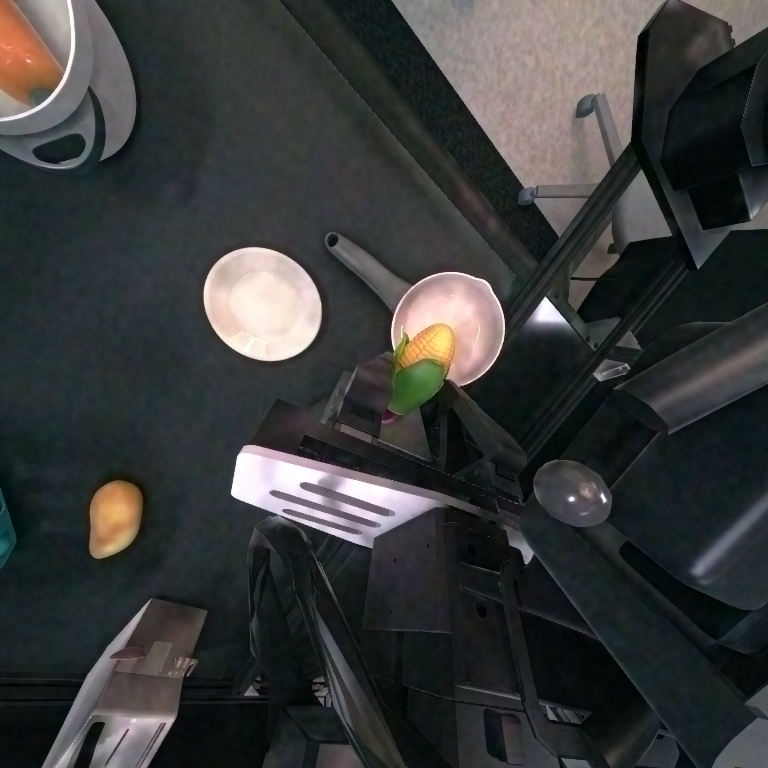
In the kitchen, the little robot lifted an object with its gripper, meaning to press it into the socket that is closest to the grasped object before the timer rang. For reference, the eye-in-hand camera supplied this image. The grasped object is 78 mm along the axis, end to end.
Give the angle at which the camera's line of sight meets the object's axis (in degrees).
61
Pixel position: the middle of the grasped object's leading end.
(394, 405)
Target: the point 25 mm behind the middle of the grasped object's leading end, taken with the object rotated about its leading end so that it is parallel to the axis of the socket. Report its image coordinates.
(409, 382)
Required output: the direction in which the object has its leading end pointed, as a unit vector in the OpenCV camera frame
[-0.47, 0.76, 0.44]
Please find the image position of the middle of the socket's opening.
(373, 401)
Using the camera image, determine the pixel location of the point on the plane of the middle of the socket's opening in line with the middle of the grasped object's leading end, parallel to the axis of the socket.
(389, 413)
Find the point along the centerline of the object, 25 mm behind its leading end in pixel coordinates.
(409, 383)
